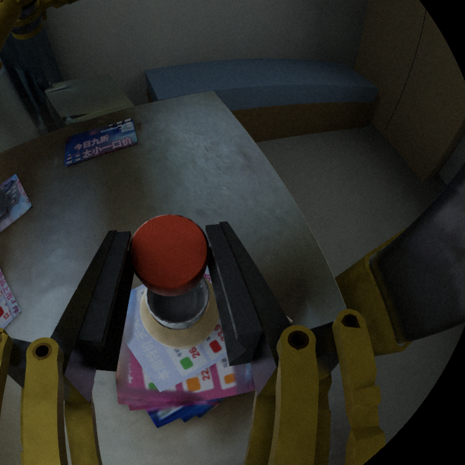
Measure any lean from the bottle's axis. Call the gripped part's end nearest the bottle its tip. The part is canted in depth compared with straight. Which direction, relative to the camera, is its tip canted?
Away from the camera
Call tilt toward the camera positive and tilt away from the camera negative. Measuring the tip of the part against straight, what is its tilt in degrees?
-4°
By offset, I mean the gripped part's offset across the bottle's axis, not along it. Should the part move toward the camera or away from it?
toward
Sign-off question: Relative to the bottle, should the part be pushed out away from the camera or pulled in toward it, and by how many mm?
In toward the camera, 18.0 mm
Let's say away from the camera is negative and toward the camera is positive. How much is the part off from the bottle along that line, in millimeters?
-18.0 mm
